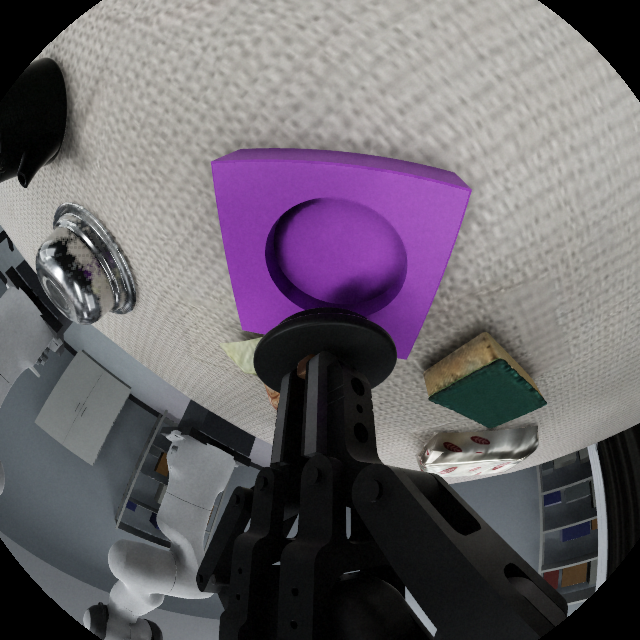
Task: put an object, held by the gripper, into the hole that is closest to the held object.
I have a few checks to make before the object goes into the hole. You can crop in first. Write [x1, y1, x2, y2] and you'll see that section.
[150, 90, 460, 400]
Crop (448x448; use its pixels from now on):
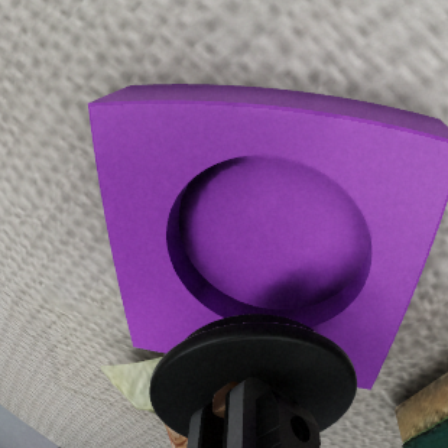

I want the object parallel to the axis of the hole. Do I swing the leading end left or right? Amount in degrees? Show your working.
Leading end at [252, 370]
10 mm back along its center line: [253, 397]
If it were straight, that would be at [245, 396]
The difference has a component of 8.2 px right
At about 3.49 px/mm, that's 8.2 / 3.49 = 2.3 mm
Its tail end leans asin(2.3 / 10) = 13° that way, so its leading end points left
Answer: Right, 13°

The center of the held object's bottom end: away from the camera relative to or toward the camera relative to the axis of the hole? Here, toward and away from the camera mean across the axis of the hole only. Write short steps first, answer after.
Leading end at [252, 370], hole at [265, 255]
Gap along the axis ≈ 22.1 mm
Pushed straight in, it lands at [264, 321]
Its miss has a component of 63.6 px away from the camera
Scale that way ≈ 2.42 px/mm
Offset = 63.6 / 2.42 = 26.3 mm
Answer: Away
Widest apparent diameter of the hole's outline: 208 px
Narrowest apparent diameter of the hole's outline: 172 px
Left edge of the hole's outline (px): [166, 231]
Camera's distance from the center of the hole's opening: 11.5 cm
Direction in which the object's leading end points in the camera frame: [-0.04, -0.73, 0.68]
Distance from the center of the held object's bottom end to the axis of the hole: 26.7 mm
